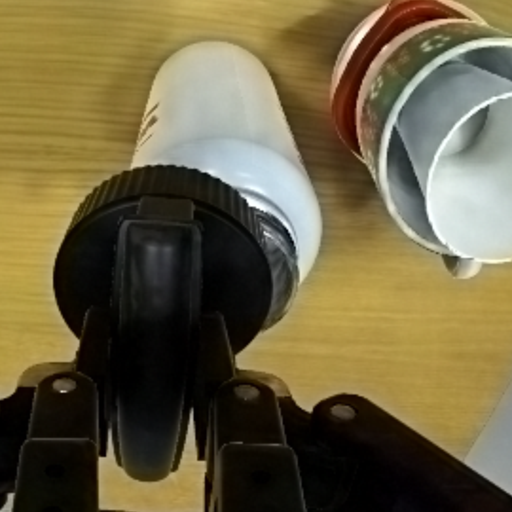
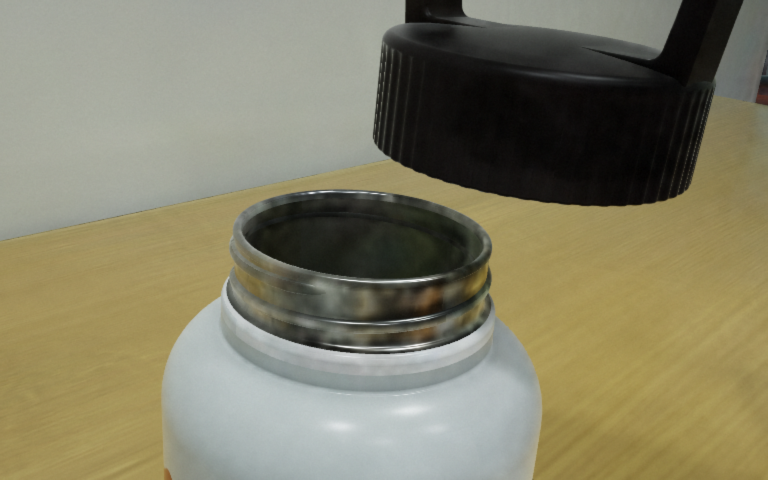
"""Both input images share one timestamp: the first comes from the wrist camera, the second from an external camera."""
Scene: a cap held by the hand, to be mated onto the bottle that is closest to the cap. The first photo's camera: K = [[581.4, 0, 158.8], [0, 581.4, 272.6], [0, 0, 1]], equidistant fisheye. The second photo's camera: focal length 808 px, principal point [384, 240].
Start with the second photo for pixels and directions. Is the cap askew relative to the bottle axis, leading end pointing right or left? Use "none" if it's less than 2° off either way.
none

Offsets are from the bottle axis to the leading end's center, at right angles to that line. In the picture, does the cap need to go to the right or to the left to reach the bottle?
It needs to go to the left.

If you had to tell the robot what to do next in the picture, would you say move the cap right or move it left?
I'd say move it left.

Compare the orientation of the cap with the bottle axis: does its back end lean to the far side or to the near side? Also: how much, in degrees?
0°

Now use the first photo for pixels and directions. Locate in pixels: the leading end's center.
[166, 256]

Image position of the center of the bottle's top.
[224, 286]

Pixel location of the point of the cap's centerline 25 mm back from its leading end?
[161, 300]

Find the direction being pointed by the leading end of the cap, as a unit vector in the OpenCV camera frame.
[0.07, -0.56, 0.83]

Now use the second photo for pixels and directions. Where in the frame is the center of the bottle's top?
[364, 228]

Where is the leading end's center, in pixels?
[527, 154]

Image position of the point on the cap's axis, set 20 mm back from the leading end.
[543, 62]

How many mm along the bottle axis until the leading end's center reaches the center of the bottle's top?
20 mm

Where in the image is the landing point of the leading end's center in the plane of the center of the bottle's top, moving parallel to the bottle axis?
[514, 240]

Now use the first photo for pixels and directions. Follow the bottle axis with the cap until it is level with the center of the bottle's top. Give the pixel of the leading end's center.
[169, 226]

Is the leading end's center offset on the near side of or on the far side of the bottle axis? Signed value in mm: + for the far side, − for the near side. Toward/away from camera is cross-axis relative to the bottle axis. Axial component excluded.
-27

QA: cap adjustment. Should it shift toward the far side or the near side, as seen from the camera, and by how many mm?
Far side, 27 mm
